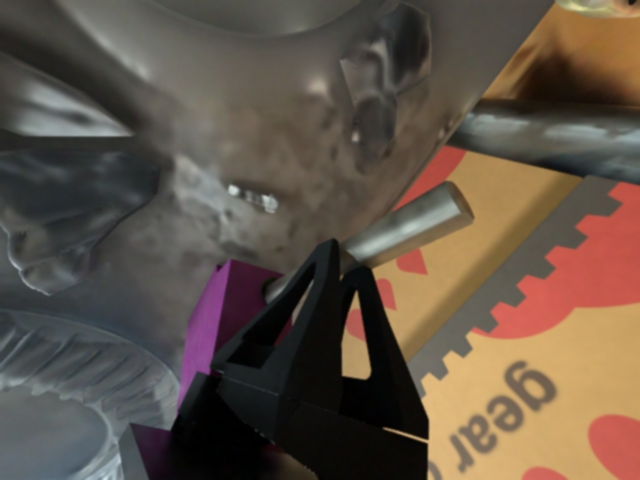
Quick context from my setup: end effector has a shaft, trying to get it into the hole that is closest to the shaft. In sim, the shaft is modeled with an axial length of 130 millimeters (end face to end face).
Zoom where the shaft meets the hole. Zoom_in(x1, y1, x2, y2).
zoom_in(220, 250, 320, 350)
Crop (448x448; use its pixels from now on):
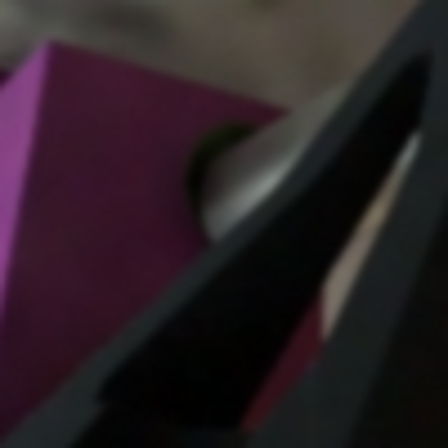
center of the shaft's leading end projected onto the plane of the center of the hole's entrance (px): [245, 212]
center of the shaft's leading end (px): [250, 210]
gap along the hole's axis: 0.15 cm
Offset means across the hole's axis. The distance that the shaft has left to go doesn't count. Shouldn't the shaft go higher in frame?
Yes
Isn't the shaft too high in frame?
No
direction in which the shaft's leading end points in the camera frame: [-0.67, 0.43, 0.60]
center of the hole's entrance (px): [247, 186]
